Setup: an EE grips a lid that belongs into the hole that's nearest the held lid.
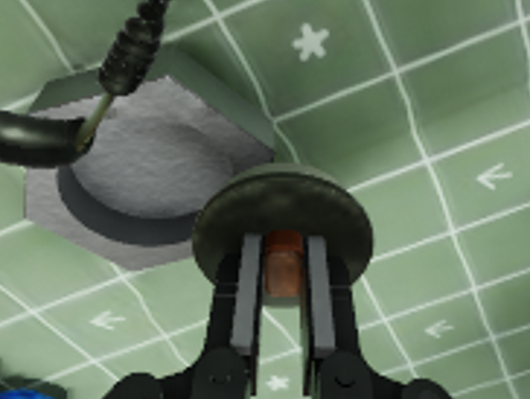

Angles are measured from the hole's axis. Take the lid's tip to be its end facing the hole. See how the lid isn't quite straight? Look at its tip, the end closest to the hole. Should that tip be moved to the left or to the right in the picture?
Left

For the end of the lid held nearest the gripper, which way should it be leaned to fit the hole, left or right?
right

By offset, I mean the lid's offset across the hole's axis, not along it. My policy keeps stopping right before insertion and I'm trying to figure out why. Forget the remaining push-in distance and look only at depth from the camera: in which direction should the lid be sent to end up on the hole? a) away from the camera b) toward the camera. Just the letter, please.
b

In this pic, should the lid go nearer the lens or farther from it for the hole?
Nearer
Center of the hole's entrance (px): (148, 186)
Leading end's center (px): (283, 217)
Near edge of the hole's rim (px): (146, 115)
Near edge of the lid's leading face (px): (292, 161)
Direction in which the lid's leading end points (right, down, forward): [-0.01, -0.48, 0.88]
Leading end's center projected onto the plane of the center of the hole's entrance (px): (281, 195)
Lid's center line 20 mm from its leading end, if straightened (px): (288, 265)
